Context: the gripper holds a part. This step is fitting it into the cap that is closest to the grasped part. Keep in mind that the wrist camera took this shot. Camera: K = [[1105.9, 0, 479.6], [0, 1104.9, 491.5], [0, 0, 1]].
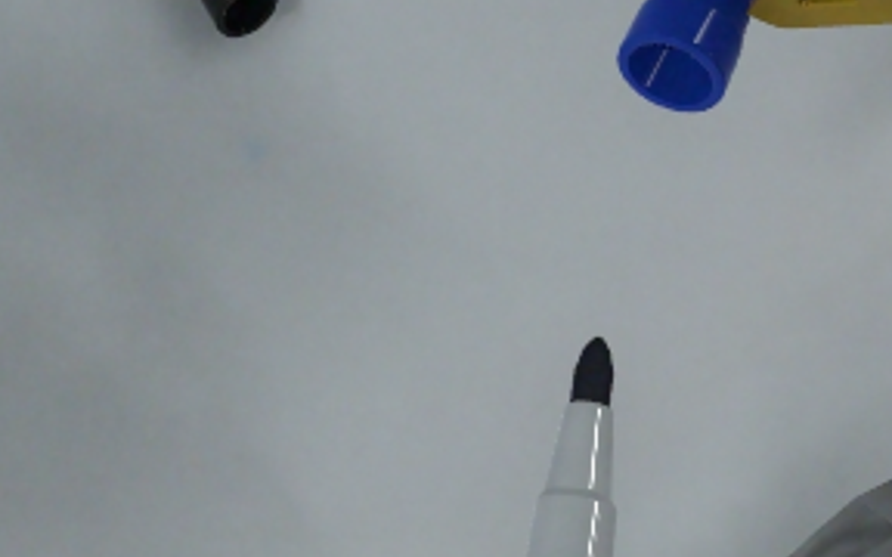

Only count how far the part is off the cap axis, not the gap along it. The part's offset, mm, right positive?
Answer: 5.1 mm
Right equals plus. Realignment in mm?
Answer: -5.1 mm
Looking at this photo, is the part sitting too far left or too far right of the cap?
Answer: It's sitting too far right.
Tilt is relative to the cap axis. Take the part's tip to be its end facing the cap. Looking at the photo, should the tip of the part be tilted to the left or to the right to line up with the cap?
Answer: To the right.
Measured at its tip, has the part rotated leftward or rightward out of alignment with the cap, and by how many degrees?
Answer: Leftward, 15.5°
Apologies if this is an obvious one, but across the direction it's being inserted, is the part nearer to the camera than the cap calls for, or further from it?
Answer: further
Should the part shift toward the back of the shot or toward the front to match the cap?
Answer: Toward the front
